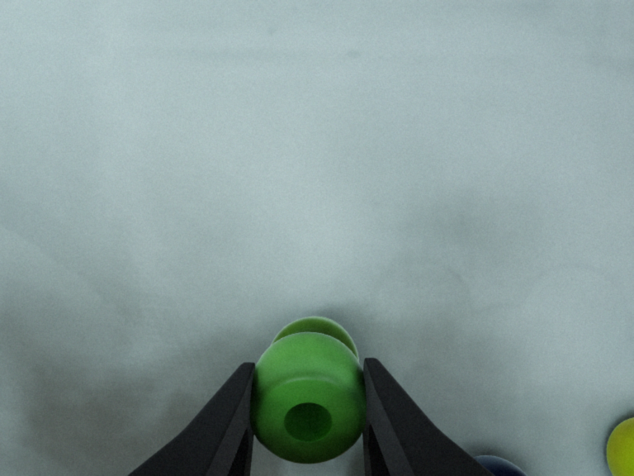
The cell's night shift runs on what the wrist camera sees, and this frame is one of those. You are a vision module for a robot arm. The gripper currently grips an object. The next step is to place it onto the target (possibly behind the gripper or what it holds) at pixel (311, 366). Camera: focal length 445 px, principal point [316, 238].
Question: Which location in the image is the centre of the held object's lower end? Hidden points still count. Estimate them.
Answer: [308, 372]
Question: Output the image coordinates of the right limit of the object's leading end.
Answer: [357, 371]
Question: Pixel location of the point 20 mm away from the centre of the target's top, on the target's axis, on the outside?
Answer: [307, 374]
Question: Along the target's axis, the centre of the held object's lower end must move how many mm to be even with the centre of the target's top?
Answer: Can't tell exactly when looking along the axis: about 3 to 18 mm. A look from the side would help.
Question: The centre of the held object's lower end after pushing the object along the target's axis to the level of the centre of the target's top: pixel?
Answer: [311, 367]
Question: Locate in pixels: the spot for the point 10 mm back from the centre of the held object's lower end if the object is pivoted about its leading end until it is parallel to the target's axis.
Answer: [305, 377]
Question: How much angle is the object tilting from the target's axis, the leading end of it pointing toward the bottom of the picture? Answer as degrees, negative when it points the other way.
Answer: -29
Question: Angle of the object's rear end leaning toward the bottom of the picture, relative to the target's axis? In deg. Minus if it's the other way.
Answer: 29
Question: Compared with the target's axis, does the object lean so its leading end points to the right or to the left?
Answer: Left
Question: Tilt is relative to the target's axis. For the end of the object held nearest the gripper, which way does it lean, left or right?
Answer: right
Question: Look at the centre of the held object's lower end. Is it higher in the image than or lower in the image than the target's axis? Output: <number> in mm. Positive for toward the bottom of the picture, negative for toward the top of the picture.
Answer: 0.2
